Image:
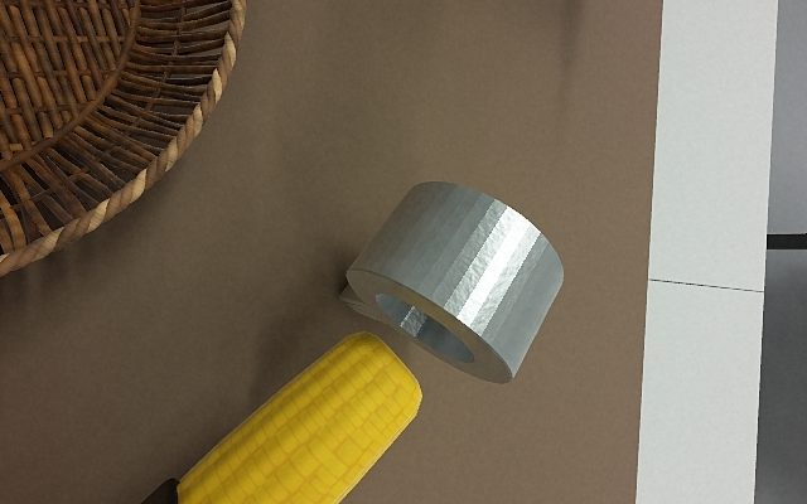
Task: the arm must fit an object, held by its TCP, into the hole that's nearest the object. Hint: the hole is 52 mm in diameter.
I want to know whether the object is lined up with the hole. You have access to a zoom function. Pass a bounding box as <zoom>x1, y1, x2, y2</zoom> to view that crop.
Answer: <zoom>180, 114, 570, 504</zoom>
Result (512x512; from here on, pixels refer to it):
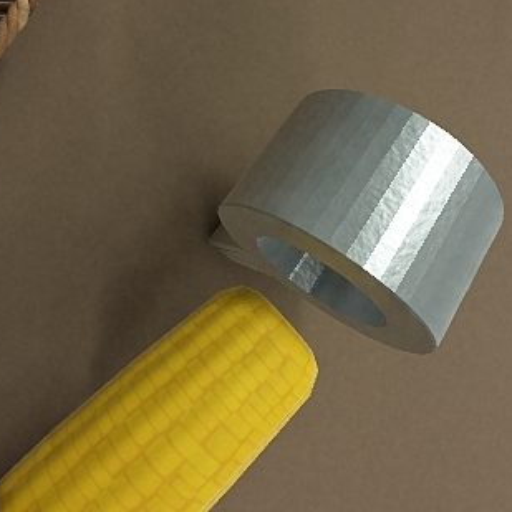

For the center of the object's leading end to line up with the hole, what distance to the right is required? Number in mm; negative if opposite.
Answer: +2.4

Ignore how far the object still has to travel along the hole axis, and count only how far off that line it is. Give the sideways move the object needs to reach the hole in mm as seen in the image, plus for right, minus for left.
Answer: +2.4 mm

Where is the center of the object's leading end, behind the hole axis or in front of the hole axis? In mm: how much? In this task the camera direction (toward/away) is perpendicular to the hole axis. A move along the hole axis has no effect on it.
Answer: Can't tell exactly from this view: probably between 0.0 mm and 12.0 mm behind. I'd look again from closer, or from another side.

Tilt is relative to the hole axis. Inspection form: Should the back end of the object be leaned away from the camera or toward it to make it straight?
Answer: The back end should be leaned 2.9° toward the camera.

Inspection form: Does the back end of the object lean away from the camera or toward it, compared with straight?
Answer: The back end leans 2.9° away from the camera.
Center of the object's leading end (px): [285, 321]
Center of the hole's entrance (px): [318, 282]
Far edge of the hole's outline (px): [310, 294]
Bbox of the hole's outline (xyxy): [256, 236, 386, 327]
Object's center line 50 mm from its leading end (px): [168, 433]
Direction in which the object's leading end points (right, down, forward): [0.73, -0.63, 0.25]
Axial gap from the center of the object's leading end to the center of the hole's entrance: 16.4 mm
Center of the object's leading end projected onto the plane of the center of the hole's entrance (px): [311, 281]
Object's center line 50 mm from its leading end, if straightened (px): [194, 461]
